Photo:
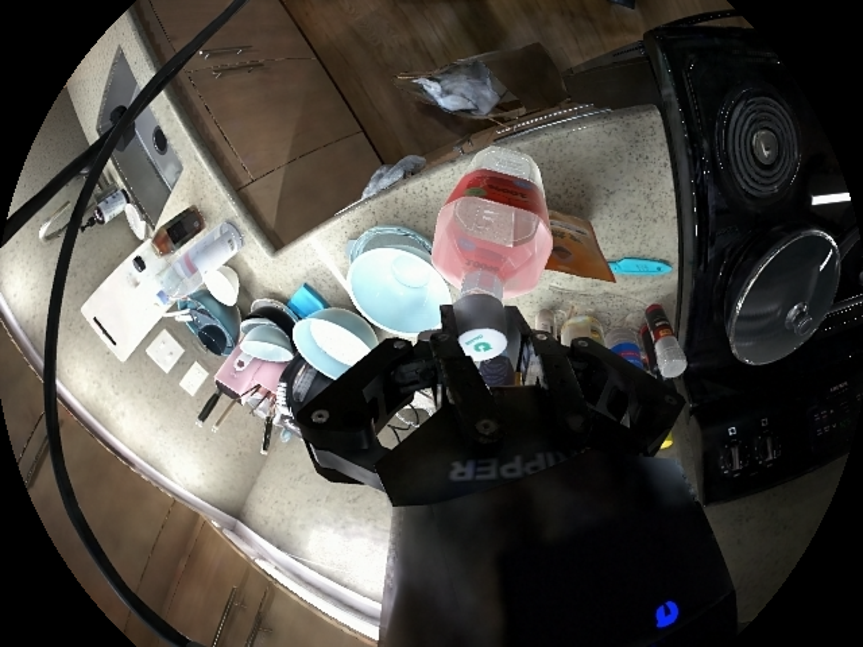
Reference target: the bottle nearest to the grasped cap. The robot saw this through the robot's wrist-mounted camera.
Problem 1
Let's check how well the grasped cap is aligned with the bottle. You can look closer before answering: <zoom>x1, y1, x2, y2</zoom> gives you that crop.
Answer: <zoom>400, 240, 540, 380</zoom>
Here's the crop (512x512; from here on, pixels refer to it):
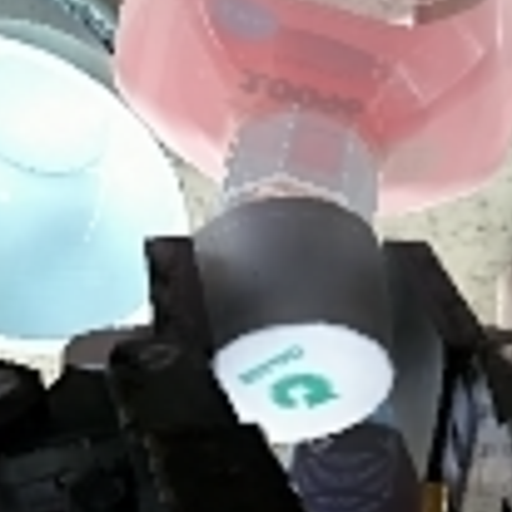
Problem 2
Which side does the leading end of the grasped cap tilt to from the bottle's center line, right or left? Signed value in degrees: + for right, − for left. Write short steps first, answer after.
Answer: Leading end at (280, 269)
20 mm back along its center line: (293, 369)
If it were straight, that would be at (259, 359)
The difference has a component of 35.3 px right
At about 6.87 px/mm, that's 35.3 / 6.87 = 5.1 mm
Its tail end leans asin(5.1 / 20) = 15° that way, so its leading end points left
So: -15
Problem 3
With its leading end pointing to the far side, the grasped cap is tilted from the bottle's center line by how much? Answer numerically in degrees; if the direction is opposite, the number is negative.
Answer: -4
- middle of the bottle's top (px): (286, 240)
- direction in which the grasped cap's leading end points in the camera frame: [0.00, -0.75, 0.66]
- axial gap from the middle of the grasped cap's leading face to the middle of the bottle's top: 7.3 mm
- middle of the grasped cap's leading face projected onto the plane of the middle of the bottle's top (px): (286, 240)
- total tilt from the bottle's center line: 15 degrees
